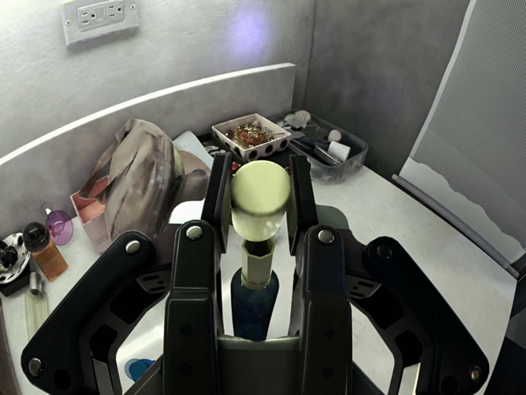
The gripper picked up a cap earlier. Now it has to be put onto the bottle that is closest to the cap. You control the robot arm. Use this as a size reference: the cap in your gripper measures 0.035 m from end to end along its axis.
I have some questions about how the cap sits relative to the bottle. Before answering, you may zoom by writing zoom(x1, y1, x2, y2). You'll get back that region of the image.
zoom(150, 110, 350, 310)
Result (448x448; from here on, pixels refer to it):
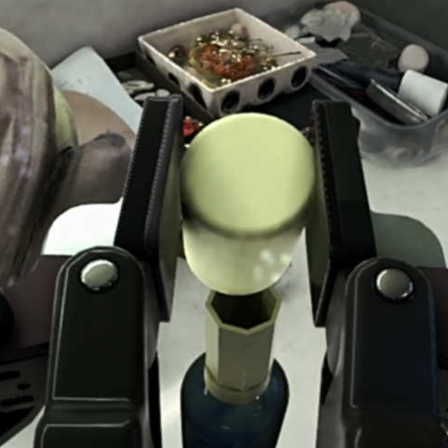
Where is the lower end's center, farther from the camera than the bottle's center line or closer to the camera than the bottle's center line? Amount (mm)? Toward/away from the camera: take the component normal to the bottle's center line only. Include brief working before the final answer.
Lower end at (239, 243), bottle at (244, 302)
Gap along the axis ≈ 28.3 mm
Pushed straight on, it lands at (235, 316)
Its miss has a component of 14.0 px closer to the camera
Scale that way ≈ 3.05 px/mm
Offset = 14.0 / 3.05 = 4.6 mm
Final answer: 4.6 mm closer
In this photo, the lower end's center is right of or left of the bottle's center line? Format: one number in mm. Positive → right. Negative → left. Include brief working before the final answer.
Lower end at (239, 243), bottle at (244, 302)
Gap along the axis ≈ 28.3 mm
Pushed straight on, it lands at (235, 316)
Its miss has a component of 7.6 px left
Scale that way ≈ 3.78 px/mm
Offset = 7.6 / 3.78 = 2.0 mm
Final answer: -2.0
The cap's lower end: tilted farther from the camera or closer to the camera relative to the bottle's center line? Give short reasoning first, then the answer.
If it were straight, the cap would be seen about 42° from end-on
It's seen about 21° from end-on
Its top leans 42 - 21 = 21° closer to the camera, so its lower end points farther from the camera
Final answer: Farther
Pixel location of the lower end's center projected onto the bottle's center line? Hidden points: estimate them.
(249, 229)
